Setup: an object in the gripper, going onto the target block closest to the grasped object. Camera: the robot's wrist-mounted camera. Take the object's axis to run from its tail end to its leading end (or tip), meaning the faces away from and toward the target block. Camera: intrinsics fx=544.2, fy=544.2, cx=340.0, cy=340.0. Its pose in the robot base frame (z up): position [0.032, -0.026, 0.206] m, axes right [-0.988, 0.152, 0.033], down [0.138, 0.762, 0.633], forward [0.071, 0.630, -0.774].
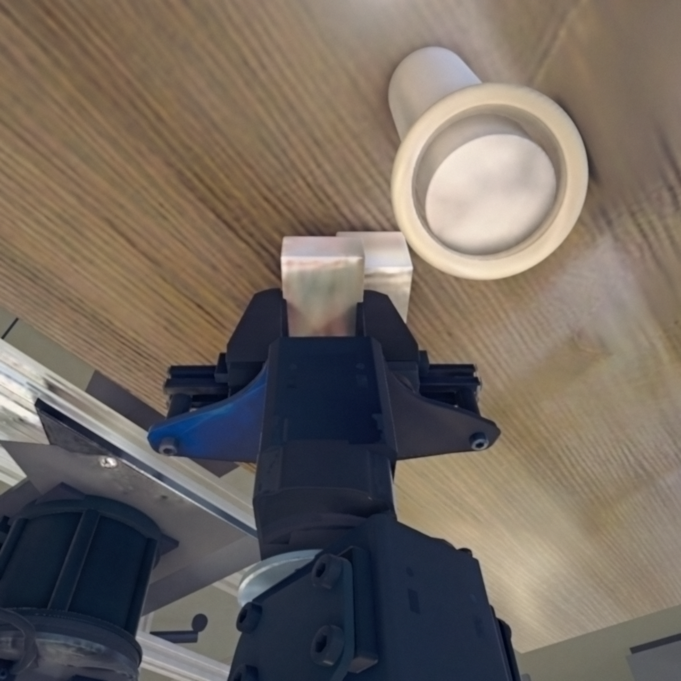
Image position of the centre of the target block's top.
(373, 298)

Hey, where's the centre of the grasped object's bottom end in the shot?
(322, 303)

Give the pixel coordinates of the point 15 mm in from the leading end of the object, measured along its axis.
(323, 326)

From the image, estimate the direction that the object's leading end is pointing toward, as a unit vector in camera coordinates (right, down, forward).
[-0.03, -0.63, 0.78]

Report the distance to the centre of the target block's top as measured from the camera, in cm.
21.6 cm

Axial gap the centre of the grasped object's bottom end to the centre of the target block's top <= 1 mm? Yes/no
yes

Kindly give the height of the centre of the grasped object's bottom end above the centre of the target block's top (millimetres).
0 mm

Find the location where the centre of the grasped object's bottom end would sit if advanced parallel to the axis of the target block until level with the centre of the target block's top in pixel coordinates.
(322, 303)

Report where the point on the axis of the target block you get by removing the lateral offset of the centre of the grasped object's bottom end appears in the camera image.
(373, 298)

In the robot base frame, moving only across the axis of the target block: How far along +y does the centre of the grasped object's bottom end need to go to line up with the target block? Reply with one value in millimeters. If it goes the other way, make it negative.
1

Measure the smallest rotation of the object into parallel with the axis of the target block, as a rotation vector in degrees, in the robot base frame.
[0, 0, 0]

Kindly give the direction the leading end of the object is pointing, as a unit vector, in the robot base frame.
[0.00, 0.01, -1.00]

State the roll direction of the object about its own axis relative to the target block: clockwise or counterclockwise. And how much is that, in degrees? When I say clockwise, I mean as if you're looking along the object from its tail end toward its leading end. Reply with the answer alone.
0°
